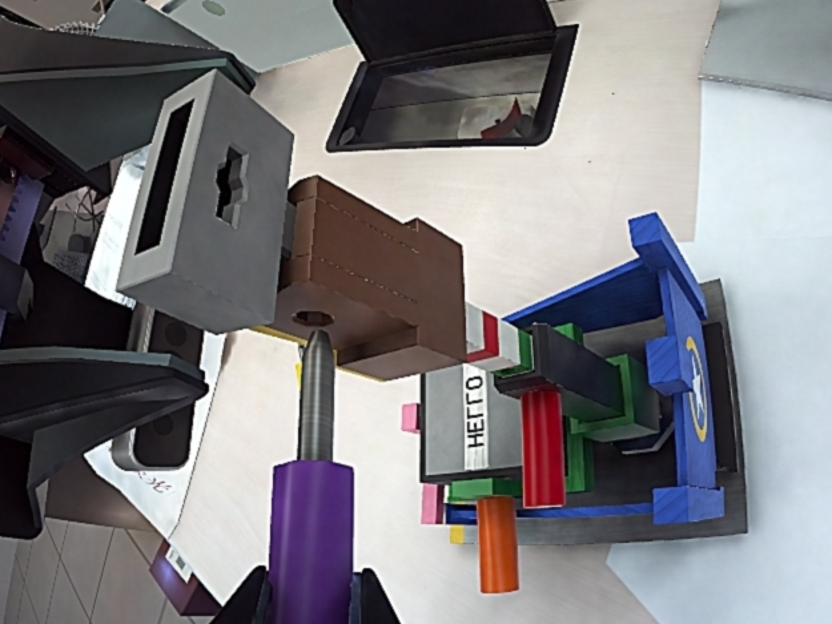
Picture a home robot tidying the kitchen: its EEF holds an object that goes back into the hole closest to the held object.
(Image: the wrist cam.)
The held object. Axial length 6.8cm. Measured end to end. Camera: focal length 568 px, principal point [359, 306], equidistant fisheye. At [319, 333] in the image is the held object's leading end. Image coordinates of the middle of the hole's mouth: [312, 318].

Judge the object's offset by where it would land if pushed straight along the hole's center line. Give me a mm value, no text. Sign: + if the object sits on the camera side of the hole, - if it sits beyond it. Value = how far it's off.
-2
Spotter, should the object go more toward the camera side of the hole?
Yes
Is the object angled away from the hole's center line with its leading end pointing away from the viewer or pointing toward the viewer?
away
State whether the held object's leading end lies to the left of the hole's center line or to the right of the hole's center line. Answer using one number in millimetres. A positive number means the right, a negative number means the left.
2
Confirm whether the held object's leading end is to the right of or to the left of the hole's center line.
right
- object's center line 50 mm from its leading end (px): [311, 573]
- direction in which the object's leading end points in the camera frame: [0.00, -0.85, 0.52]
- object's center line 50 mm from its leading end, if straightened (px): [307, 573]
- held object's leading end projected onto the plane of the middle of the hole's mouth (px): [320, 321]
